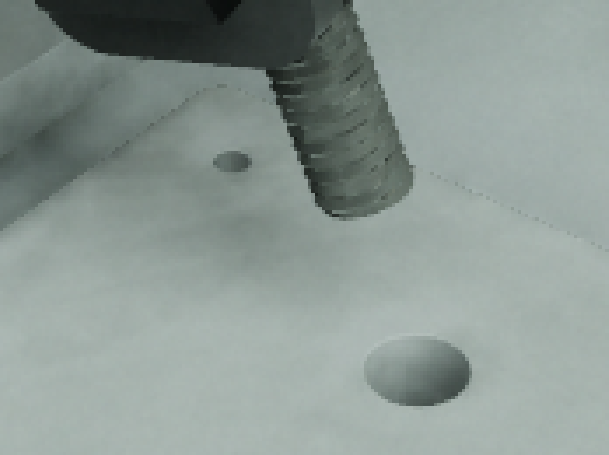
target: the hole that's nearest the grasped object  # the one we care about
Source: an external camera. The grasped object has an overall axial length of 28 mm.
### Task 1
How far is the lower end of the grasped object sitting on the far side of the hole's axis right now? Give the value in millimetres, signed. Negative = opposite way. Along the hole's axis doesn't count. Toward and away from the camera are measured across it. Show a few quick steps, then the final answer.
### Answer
Lower end at [366, 192], hole at [417, 368]
Gap along the axis ≈ 16.7 mm
Pushed straight in, it lands at [361, 355]
Its miss has a component of 11.5 px further from the camera
Scale that way ≈ 8.09 px/mm
Offset = 11.5 / 8.09 = 1.4 mm
So: 1.4
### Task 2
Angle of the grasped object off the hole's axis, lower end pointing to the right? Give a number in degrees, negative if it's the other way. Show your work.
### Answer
Lower end at [366, 192]
10 mm back along its center line: [325, 81]
If it were straight, that would be at [369, 85]
The difference has a component of 44.7 px to the left
At about 13.41 px/mm, that's 44.7 / 13.41 = 3.3 mm
Its top leans asin(3.3 / 10) = 19° that way, so its lower end points to the right
So: 19
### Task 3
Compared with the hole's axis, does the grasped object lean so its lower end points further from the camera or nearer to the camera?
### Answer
nearer
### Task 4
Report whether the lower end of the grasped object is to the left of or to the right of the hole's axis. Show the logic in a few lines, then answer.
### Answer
Lower end at [366, 192], hole at [417, 368]
Gap along the axis ≈ 16.7 mm
Pushed straight in, it lands at [361, 355]
Its miss has a component of 56.6 px to the left
Scale that way ≈ 12.24 px/mm
Offset = 56.6 / 12.24 = 4.6 mm
So: left
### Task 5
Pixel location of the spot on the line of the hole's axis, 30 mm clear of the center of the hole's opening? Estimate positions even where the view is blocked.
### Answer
[433, 61]
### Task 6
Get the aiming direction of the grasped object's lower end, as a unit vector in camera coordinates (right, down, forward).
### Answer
[0.28, 0.83, 0.49]
